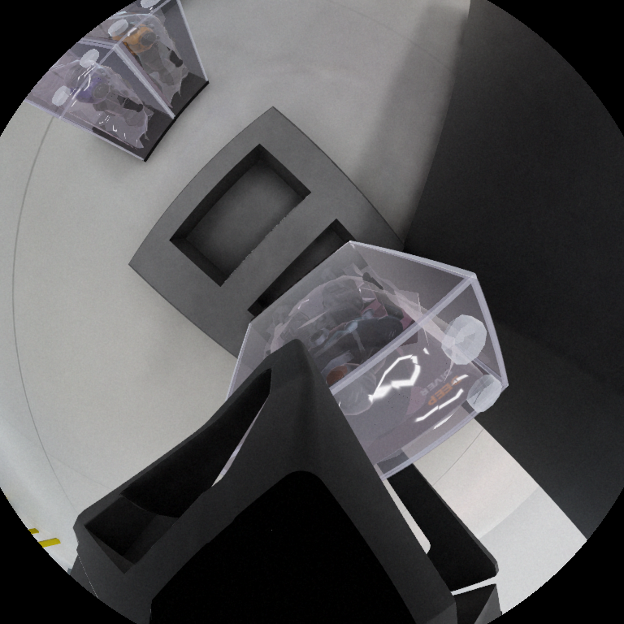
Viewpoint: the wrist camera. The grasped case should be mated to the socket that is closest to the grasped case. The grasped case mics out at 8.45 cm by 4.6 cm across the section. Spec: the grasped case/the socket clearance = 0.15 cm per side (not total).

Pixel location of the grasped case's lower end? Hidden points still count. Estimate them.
(319, 306)
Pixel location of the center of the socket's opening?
(315, 287)
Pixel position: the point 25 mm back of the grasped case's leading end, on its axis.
(325, 319)
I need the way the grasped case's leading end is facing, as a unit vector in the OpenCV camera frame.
[-0.11, -0.33, 0.94]
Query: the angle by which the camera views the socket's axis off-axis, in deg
17.1
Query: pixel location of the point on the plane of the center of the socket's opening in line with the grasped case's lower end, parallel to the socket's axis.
(316, 302)
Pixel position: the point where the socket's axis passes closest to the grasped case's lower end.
(318, 290)
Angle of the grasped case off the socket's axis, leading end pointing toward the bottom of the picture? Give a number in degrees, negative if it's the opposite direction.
-0.8
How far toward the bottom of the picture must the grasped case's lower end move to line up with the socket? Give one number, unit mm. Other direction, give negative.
-11
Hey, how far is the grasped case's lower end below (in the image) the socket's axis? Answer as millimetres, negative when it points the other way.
11
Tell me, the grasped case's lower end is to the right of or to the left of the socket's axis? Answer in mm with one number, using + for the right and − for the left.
1
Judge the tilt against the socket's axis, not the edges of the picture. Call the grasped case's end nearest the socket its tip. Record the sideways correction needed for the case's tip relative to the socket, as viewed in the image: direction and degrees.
Left, 4.2°
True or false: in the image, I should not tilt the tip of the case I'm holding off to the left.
False
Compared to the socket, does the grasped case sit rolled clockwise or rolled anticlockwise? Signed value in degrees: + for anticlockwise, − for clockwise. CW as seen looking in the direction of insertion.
-5.6
